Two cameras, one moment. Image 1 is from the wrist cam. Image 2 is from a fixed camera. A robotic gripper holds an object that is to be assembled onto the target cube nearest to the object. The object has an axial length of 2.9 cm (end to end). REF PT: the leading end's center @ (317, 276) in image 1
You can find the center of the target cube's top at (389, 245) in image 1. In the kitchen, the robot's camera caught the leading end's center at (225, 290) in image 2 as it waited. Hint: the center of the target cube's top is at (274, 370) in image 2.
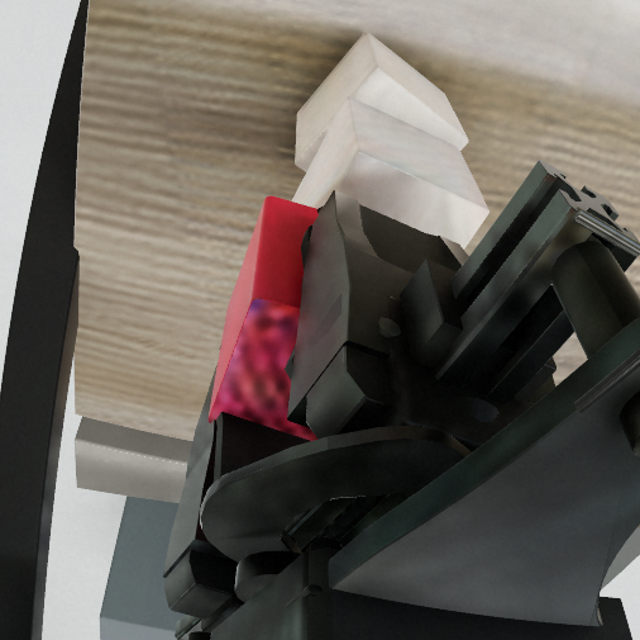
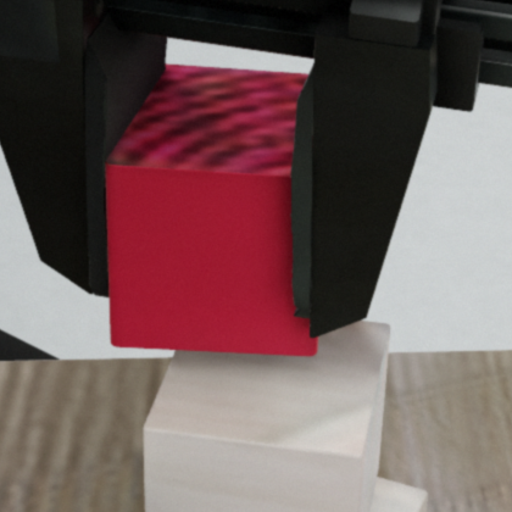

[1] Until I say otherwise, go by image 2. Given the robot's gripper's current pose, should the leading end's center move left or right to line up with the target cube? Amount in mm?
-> right, 7.3 mm
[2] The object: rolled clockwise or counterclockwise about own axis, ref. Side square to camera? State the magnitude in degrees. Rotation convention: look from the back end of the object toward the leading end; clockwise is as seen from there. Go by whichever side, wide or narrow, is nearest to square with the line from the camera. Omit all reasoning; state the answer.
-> clockwise, 6 deg
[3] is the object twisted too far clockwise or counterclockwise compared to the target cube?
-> counterclockwise
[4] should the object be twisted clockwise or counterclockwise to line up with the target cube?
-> clockwise
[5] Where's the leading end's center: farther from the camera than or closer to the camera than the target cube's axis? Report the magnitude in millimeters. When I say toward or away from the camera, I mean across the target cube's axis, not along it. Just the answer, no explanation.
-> farther, 12.7 mm
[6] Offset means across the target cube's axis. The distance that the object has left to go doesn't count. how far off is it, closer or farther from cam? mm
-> farther, 12.7 mm
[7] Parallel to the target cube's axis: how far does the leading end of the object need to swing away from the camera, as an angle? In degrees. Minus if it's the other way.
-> 0
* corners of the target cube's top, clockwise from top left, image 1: (358, 151), (492, 212), (414, 322), (287, 275)
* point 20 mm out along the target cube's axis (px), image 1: (401, 310)
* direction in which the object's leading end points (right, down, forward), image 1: [0.03, -0.50, 0.87]
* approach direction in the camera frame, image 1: [0.03, -0.50, 0.86]
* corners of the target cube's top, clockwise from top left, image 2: (195, 297), (392, 321), (363, 454), (140, 427)
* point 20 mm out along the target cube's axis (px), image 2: (278, 255)
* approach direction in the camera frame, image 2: [-0.11, 0.87, 0.49]
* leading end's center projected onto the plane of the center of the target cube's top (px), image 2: (224, 316)
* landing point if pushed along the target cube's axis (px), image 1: (316, 262)
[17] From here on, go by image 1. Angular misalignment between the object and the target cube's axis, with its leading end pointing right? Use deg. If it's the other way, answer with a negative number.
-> 0
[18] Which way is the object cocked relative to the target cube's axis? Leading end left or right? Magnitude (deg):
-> 0 deg
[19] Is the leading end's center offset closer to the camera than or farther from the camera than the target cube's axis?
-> farther
